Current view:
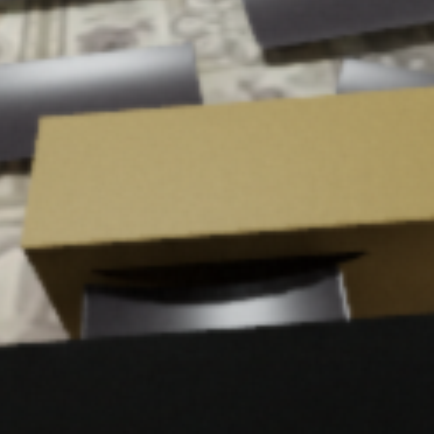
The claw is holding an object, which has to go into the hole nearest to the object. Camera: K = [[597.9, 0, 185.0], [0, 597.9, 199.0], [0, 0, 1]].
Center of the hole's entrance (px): (229, 274)
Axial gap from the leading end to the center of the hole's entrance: 1.0 mm
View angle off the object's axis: 68°
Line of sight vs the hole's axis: 60°
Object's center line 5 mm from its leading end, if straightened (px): (213, 303)
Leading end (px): (211, 280)
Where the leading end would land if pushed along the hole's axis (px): (210, 275)
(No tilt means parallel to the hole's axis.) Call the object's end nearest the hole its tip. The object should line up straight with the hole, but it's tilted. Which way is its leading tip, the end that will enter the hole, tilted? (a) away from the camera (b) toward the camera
b
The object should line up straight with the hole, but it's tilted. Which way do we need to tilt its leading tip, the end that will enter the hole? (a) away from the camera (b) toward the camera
a
